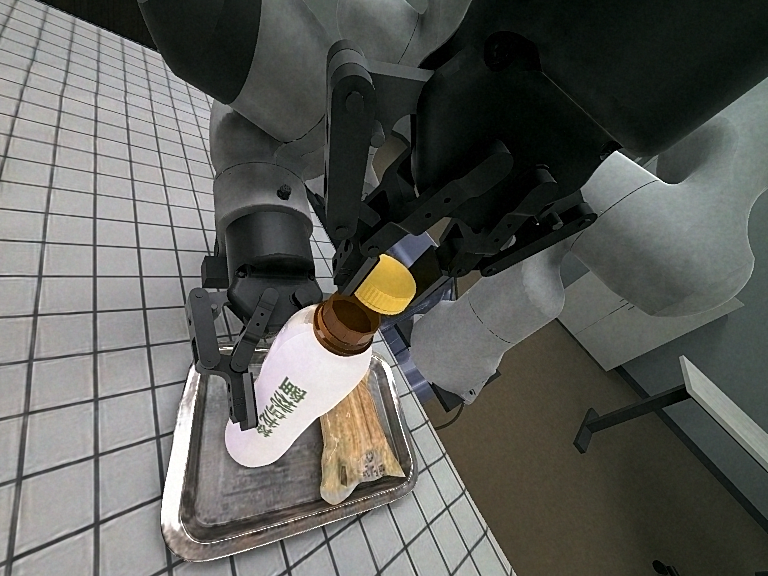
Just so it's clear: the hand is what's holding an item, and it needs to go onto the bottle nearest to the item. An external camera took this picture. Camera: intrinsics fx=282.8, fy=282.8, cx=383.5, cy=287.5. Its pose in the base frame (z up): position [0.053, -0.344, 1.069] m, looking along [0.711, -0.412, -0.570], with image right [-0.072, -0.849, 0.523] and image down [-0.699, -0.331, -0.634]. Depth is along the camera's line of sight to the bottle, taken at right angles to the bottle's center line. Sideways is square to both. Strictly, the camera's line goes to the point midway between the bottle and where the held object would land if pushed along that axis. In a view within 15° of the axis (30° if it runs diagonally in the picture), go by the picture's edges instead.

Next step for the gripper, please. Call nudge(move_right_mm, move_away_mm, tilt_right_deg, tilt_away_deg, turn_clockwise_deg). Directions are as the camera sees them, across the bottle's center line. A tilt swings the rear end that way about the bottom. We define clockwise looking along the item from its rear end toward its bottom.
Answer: nudge(-2.3, -16.8, 4, 1, 0)

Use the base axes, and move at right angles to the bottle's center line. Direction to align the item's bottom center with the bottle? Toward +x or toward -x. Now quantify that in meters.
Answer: -x, 0.014 m

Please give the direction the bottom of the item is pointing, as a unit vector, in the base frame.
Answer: [-0.01, -0.06, -1.00]

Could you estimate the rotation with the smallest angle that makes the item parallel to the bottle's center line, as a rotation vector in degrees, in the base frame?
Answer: [4, -1, 0]
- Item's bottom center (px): [378, 289]
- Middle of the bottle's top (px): [356, 310]
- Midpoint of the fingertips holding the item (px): [380, 283]
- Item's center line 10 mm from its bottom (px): [386, 278]
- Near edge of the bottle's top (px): [343, 326]
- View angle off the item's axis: 53 deg
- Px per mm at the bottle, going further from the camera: 1.1
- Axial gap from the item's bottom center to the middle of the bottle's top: 0.010 m
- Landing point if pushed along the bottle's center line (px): [370, 299]
